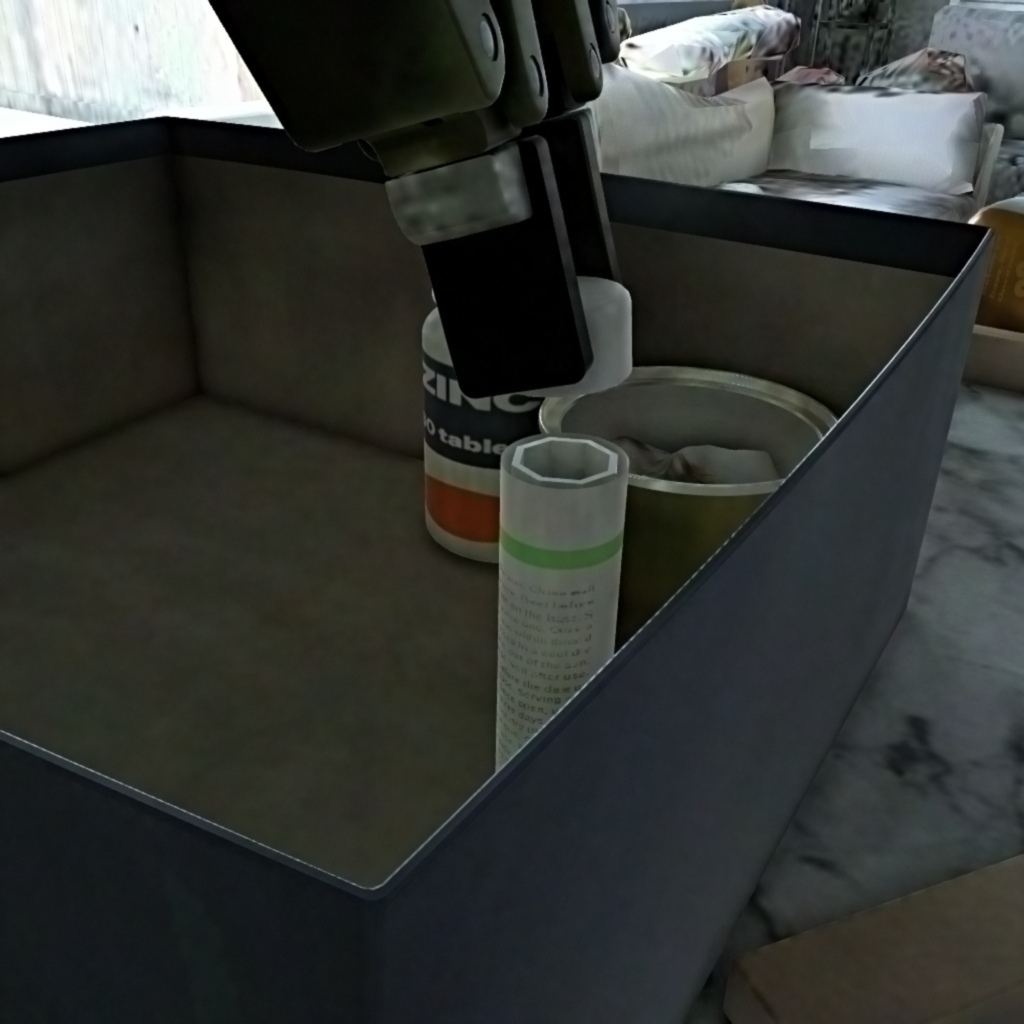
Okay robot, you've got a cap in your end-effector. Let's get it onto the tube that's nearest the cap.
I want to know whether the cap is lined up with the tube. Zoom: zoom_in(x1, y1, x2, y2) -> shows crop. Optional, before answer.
zoom_in(450, 280, 660, 490)
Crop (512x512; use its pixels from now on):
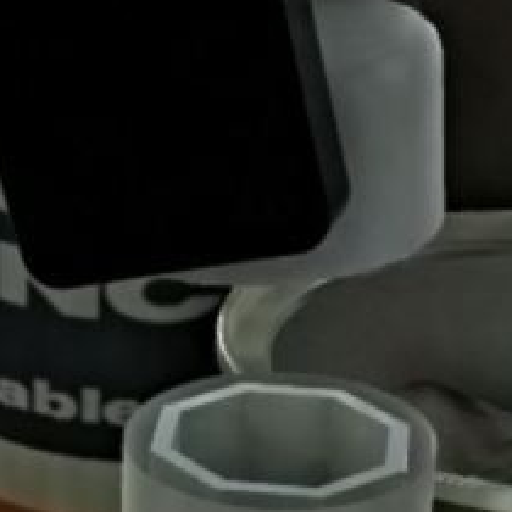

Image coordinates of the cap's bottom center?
(275, 224)

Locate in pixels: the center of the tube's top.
(280, 437)

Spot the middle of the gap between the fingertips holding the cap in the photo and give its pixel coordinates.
(245, 193)

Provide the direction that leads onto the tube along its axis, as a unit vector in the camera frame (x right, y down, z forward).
[-0.02, 0.88, 0.47]

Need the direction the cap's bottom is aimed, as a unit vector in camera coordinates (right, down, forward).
[0.06, 0.89, 0.46]

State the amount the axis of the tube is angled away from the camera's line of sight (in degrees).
65 degrees

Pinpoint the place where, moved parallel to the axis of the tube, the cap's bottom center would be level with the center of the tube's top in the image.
(266, 421)

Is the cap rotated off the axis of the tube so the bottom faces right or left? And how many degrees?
Right, 5 degrees

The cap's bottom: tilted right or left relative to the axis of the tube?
Right

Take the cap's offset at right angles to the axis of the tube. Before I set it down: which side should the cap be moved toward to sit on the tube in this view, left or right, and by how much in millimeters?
Right, 1.1 millimeters

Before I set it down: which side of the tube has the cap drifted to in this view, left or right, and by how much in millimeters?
Left, 1.1 millimeters

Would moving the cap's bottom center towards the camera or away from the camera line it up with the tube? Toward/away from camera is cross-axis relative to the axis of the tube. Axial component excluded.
Towards
